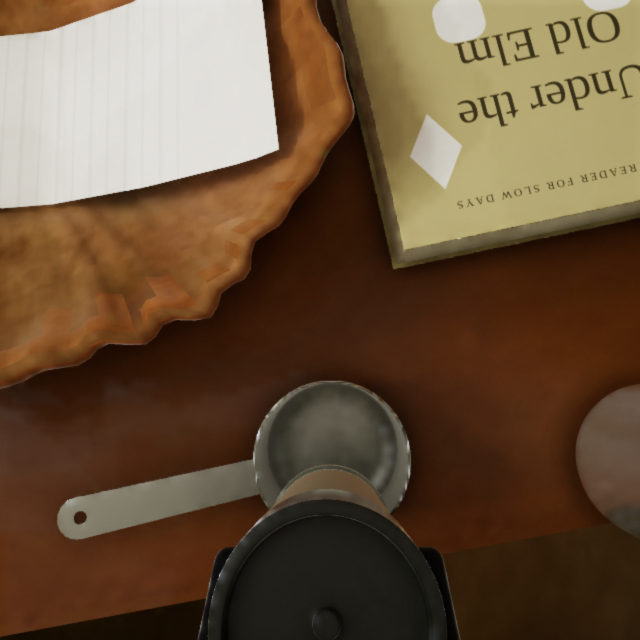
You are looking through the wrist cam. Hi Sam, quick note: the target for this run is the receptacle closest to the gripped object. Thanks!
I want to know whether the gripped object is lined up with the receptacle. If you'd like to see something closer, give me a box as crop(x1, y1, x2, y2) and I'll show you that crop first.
crop(170, 270, 540, 640)
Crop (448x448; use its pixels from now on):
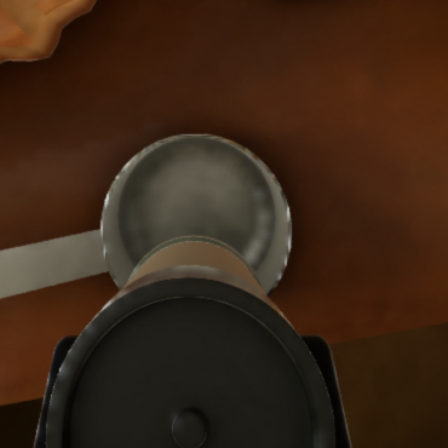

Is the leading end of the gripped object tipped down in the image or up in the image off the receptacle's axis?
down

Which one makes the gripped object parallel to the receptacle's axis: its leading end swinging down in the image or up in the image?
up

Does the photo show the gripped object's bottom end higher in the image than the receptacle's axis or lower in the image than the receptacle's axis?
lower

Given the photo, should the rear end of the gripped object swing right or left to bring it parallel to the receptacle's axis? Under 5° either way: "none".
none

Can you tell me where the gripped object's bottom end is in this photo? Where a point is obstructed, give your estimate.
[194, 309]

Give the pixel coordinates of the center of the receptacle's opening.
[195, 229]

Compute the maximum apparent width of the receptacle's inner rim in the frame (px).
191 px

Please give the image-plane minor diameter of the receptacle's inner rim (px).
185 px

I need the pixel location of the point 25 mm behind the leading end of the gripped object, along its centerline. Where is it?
[193, 335]

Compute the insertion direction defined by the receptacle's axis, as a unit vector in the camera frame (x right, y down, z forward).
[0.04, 0.11, 0.99]

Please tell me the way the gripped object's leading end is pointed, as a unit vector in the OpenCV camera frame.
[0.03, 0.25, 0.97]

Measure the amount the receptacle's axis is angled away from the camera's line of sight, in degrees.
11°

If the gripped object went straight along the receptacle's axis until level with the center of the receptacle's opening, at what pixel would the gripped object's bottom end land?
[195, 276]

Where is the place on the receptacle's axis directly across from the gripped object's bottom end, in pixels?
[194, 252]

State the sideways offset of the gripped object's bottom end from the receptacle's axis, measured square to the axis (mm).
13 mm
